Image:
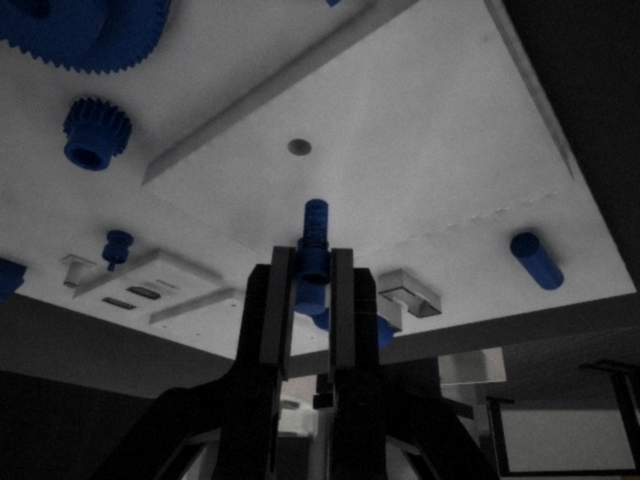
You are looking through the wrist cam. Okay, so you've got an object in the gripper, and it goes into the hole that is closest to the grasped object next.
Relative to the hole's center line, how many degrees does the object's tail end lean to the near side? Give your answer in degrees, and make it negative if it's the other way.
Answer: -0.3
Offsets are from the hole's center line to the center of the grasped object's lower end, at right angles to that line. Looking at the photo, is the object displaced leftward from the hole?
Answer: No
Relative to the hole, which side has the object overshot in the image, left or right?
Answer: Right
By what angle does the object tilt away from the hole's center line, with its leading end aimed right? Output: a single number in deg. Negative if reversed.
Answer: +0.2
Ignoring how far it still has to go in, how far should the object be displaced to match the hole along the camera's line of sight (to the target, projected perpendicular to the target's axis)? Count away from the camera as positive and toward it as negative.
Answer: -1.9 mm
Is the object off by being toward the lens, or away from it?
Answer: Away from the lens, 1.9 mm.
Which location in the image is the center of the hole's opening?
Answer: [299, 147]
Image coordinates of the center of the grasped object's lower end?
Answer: [316, 204]
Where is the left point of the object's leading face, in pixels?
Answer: [305, 203]
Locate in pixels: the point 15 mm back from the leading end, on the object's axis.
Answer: [314, 241]
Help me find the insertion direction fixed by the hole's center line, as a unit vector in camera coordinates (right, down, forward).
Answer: [0.05, -0.86, 0.50]
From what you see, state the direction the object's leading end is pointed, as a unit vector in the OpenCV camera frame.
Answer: [0.05, -0.87, 0.50]
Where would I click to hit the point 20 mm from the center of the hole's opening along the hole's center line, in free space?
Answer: [295, 190]
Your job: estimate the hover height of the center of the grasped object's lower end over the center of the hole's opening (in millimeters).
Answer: 24.0
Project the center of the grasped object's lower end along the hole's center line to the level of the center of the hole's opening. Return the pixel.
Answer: [320, 153]
